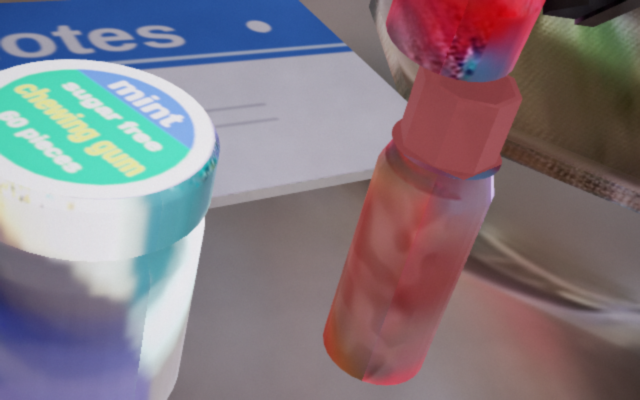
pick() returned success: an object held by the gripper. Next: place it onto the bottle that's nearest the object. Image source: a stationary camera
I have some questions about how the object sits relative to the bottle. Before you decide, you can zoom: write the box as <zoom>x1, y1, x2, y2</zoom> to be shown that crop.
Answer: <zoom>350, 0, 610, 260</zoom>
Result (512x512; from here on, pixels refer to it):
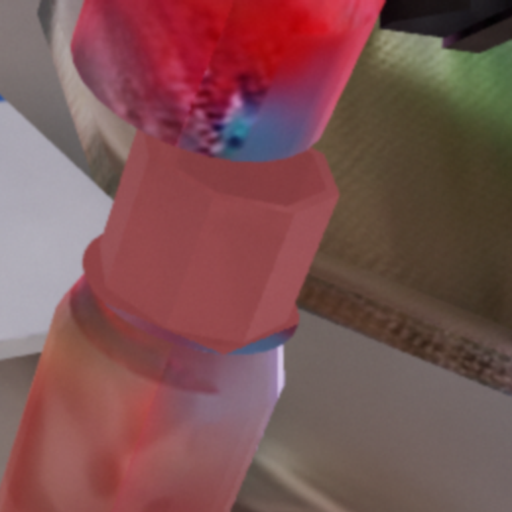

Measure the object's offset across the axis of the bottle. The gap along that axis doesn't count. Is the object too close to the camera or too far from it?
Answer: Too close

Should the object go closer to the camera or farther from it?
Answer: Farther

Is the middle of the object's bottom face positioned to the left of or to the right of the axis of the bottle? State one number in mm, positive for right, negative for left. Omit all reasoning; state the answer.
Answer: -7.0

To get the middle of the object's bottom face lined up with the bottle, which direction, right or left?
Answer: right

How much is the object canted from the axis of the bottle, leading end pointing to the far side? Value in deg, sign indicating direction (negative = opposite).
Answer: 6.9

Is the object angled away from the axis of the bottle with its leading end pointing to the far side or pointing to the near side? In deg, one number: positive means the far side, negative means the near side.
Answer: 6.9

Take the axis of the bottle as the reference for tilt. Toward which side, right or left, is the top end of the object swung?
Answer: right

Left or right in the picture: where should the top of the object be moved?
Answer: Left
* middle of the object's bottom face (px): [198, 80]
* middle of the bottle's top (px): [239, 156]
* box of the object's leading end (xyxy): [69, 4, 325, 164]
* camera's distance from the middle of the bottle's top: 19.6 cm
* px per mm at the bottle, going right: 9.0
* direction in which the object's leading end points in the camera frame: [-0.23, 0.70, 0.68]
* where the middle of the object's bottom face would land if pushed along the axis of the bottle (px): [175, 148]
